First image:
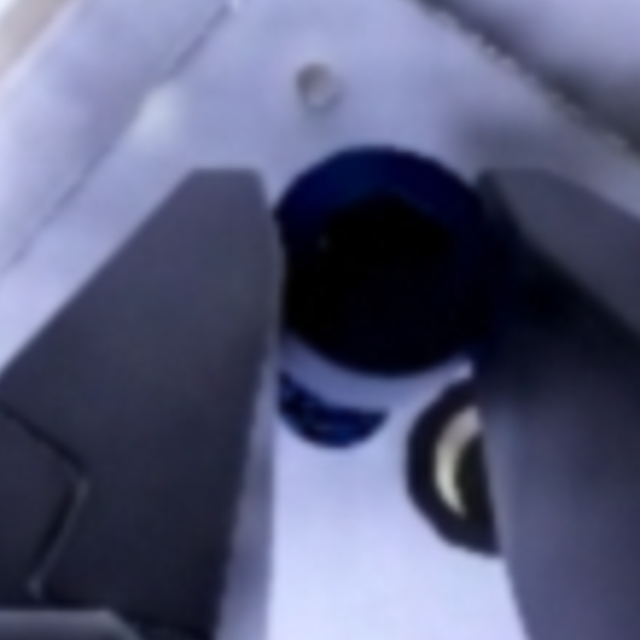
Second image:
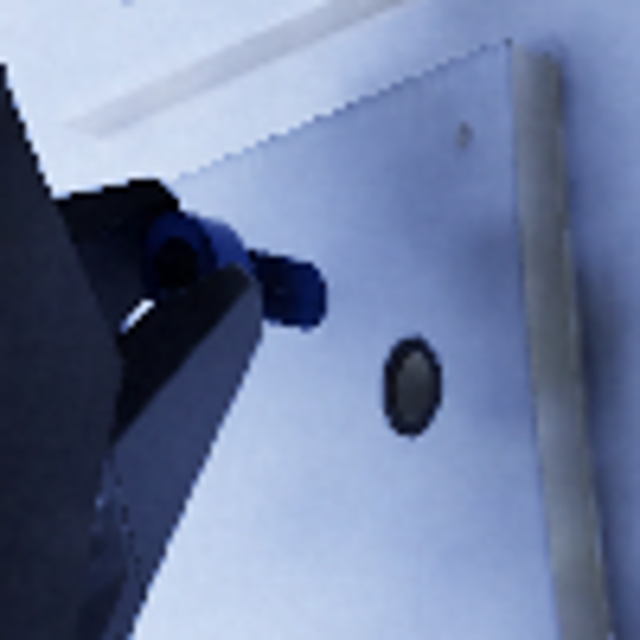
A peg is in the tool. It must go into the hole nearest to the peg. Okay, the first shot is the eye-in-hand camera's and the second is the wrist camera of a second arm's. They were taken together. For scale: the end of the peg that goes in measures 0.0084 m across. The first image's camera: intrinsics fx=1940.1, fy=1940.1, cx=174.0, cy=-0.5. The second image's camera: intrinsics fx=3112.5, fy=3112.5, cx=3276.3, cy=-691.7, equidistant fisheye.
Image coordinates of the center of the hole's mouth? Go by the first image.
(495, 463)
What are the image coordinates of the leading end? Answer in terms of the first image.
(330, 387)
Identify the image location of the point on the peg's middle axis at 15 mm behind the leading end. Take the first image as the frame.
(352, 330)
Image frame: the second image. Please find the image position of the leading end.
(304, 295)
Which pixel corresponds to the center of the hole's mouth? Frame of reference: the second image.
(411, 387)
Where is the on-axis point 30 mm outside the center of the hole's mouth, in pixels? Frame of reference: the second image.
(236, 330)
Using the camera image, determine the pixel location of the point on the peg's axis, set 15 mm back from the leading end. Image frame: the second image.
(238, 282)
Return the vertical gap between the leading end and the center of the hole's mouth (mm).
15.3
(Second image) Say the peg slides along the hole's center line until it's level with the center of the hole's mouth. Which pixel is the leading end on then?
(391, 324)
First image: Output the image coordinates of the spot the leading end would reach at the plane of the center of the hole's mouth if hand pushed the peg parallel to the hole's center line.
(374, 421)
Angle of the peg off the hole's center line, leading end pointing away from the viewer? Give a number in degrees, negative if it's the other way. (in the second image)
16.9
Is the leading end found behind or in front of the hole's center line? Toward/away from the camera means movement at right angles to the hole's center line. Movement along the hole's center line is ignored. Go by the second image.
behind
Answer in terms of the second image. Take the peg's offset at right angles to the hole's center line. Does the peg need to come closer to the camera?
Yes.
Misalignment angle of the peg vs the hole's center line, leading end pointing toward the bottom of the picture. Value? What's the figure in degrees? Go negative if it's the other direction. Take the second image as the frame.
-4.4
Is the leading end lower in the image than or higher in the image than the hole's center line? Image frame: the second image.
higher
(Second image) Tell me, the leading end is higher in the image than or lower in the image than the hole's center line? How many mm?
6.7 mm higher
